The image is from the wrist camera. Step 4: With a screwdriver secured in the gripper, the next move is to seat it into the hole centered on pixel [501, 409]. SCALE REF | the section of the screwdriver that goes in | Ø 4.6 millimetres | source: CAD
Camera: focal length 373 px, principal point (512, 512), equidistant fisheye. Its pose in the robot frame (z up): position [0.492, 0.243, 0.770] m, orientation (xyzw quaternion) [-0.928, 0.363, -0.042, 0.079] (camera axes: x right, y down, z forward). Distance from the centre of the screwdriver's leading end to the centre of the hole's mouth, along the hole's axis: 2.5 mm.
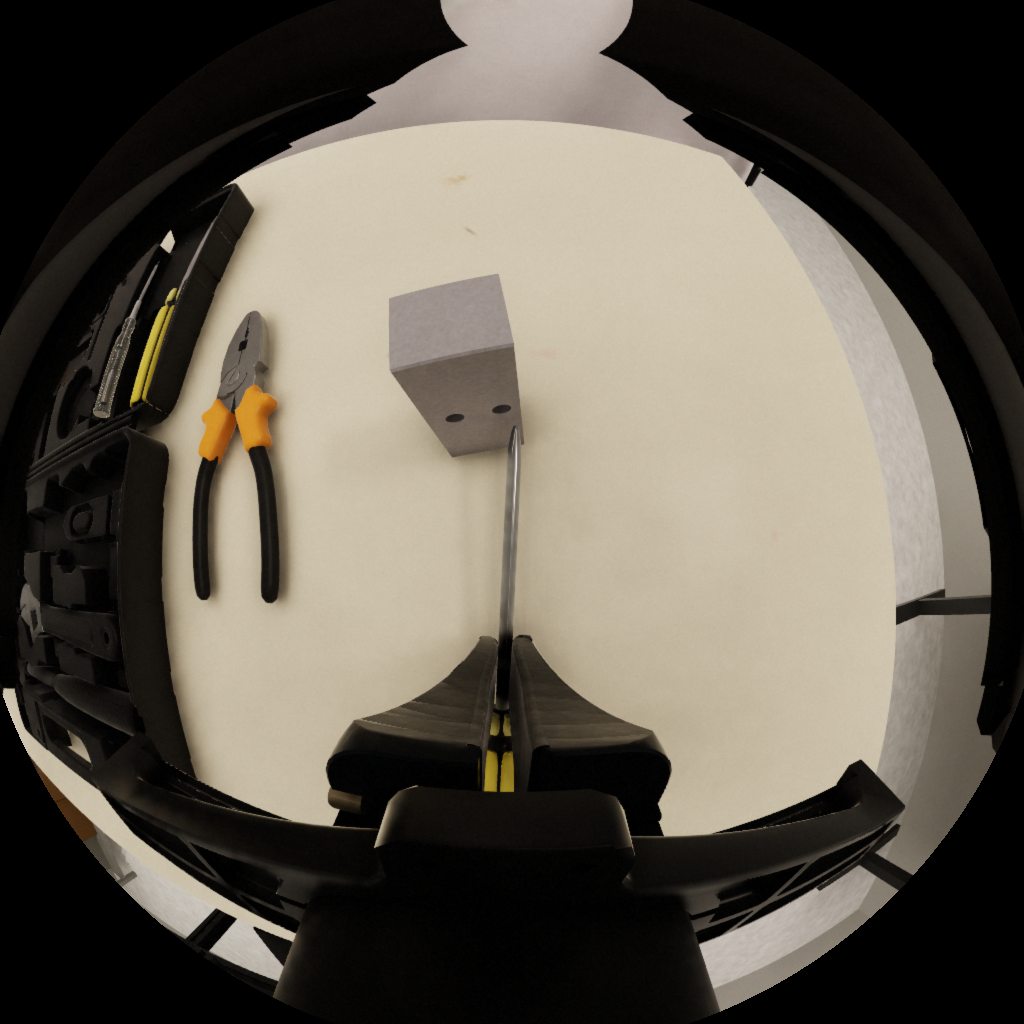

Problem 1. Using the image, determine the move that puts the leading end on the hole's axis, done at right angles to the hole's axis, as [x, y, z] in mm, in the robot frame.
[-3.6, 2.4, 9.1]
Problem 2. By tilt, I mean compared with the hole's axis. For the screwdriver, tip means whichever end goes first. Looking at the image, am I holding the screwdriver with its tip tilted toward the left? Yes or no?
No
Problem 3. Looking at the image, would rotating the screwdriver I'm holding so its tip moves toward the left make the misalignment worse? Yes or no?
No
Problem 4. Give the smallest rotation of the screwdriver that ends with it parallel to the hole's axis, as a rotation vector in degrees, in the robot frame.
[-5, 4, 12]
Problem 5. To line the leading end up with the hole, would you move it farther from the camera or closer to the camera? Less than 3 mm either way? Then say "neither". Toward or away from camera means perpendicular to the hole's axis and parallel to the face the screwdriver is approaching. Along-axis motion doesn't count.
Closer
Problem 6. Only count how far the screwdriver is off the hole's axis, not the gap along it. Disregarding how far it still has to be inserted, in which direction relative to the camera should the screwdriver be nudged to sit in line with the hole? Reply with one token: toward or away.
toward
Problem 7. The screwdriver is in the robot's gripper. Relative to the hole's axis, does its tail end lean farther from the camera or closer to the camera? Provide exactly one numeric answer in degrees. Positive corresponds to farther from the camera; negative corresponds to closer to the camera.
5
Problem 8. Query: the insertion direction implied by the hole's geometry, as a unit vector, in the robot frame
[0.55, 0.83, 0.00]
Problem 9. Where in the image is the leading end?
(515, 426)
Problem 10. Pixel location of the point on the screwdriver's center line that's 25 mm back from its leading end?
(512, 502)
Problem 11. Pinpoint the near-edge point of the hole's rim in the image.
(500, 405)
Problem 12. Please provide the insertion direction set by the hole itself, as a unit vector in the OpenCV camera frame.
[-0.16, -0.97, 0.17]
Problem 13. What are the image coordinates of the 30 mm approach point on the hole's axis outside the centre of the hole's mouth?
(517, 504)
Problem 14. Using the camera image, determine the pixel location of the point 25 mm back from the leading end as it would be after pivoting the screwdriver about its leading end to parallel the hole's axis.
(529, 500)
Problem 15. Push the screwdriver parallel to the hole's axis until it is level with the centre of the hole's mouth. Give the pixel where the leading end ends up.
(514, 419)
